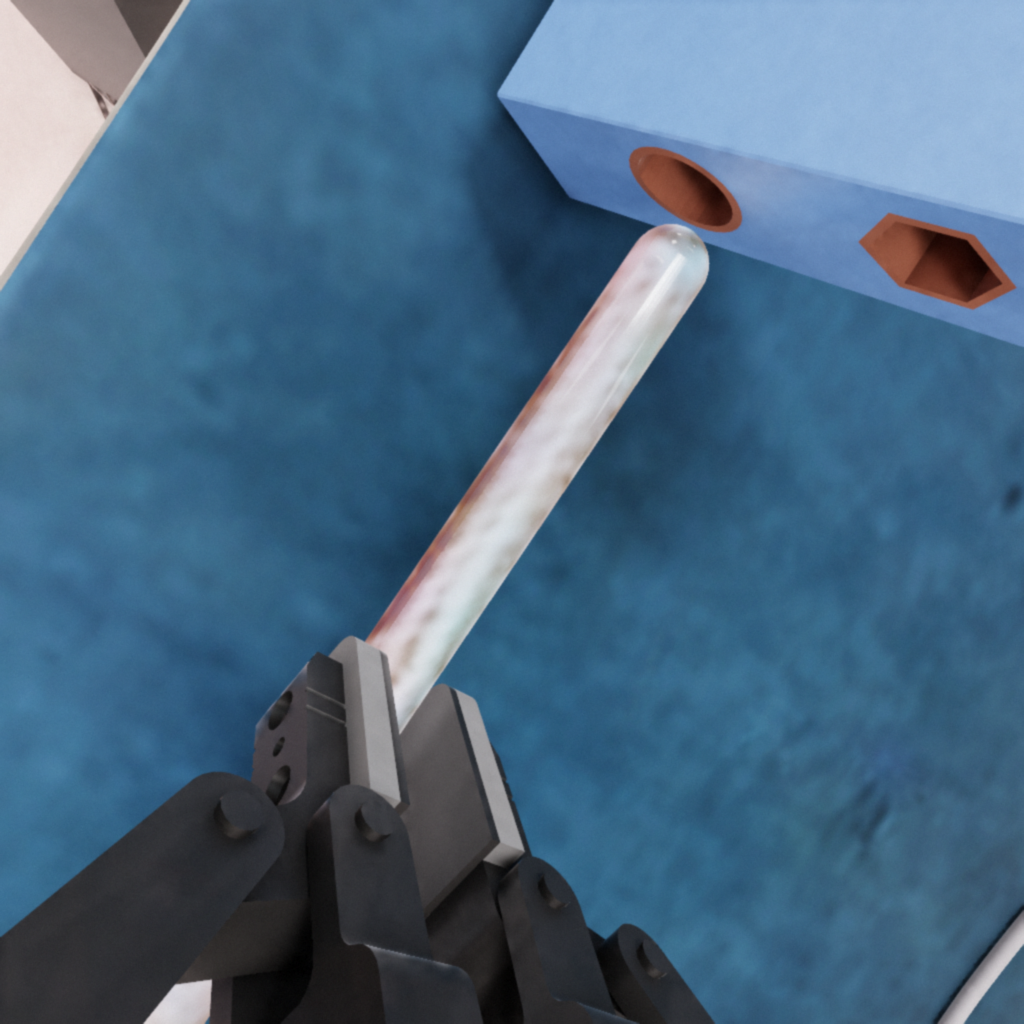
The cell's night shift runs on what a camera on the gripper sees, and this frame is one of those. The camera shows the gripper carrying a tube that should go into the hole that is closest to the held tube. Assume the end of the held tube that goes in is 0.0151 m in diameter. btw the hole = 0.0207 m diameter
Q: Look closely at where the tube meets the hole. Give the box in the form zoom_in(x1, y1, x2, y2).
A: zoom_in(430, 10, 930, 510)
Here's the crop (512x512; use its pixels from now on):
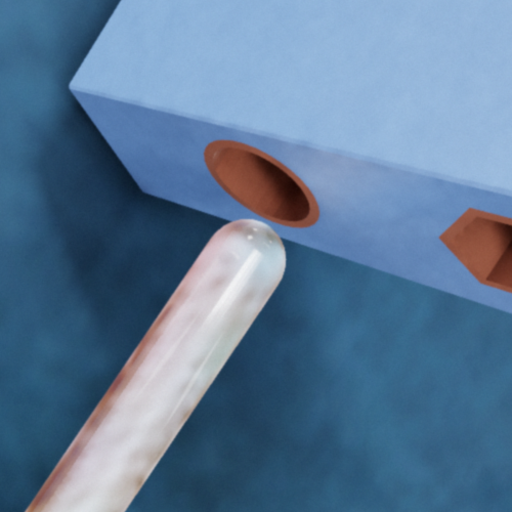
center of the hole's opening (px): x=260, y=186
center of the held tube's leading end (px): x=266, y=229
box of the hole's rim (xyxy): [213, 147, 309, 221]
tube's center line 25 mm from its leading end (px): x=191, y=339
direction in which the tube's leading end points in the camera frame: [0.56, -0.83, 0.02]
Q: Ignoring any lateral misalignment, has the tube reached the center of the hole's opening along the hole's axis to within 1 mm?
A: no
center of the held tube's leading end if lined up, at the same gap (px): x=242, y=214
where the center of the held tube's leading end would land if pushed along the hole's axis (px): x=284, y=201
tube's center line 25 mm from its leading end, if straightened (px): x=193, y=343
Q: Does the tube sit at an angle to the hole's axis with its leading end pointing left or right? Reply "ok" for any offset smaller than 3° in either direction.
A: ok
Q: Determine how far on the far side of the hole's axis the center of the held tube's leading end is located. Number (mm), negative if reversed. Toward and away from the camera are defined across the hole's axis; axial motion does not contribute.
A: -0.1
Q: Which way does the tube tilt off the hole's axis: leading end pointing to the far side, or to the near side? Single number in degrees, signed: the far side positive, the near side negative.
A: 4.5
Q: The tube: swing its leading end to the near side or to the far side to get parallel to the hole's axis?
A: near side
